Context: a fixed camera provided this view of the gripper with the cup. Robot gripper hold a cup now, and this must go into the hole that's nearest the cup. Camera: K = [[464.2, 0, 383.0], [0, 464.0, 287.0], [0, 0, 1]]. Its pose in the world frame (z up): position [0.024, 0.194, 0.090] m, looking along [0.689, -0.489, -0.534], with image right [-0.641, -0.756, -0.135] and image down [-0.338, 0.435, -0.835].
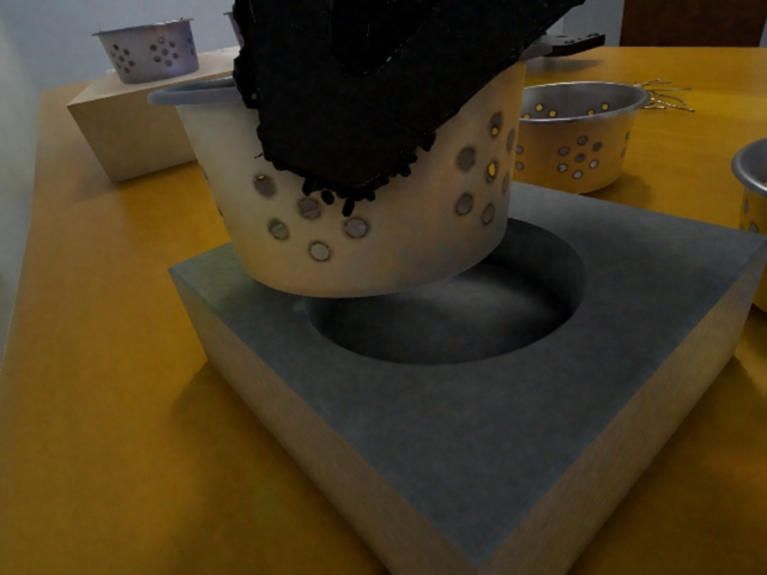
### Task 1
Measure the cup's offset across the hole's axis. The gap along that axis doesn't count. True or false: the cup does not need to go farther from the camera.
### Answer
True
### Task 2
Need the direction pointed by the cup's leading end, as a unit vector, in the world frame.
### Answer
[-0.05, 0.07, -1.00]
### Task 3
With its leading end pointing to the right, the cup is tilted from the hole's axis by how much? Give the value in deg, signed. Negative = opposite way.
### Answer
-1
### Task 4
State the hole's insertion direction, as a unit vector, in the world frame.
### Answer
[0.00, 0.00, -1.00]
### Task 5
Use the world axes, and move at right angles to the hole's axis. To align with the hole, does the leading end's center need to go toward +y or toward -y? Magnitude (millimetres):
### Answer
-y, 8.3 mm
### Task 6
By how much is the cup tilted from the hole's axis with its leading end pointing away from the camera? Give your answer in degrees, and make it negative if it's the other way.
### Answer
-5
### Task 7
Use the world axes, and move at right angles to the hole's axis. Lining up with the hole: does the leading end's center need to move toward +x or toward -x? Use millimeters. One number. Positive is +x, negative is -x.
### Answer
-12.1
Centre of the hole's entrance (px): (438, 270)
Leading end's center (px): (372, 237)
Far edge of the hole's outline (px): (424, 215)
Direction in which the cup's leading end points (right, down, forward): [0.11, 0.88, 0.47]
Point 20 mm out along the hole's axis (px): (431, 188)
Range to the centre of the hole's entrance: 10.8 cm
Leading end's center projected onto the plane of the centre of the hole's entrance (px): (377, 269)
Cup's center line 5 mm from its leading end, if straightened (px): (369, 217)
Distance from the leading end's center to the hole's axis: 14.7 mm
